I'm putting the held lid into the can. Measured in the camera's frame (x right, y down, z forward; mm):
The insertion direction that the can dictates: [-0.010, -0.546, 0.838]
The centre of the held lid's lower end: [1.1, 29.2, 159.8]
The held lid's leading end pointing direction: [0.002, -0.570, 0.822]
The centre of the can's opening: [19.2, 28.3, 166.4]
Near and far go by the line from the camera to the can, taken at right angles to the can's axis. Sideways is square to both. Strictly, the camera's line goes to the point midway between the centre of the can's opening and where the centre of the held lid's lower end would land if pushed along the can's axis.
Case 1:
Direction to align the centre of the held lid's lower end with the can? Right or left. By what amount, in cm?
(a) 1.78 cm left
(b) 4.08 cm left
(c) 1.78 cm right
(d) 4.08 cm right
c
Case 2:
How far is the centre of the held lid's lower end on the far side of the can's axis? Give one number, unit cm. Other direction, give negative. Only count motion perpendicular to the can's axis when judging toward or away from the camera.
-0.47
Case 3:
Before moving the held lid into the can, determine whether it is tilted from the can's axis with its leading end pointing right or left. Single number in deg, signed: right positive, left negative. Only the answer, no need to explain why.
1
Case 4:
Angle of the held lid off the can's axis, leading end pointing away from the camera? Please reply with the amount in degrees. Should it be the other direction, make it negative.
-2
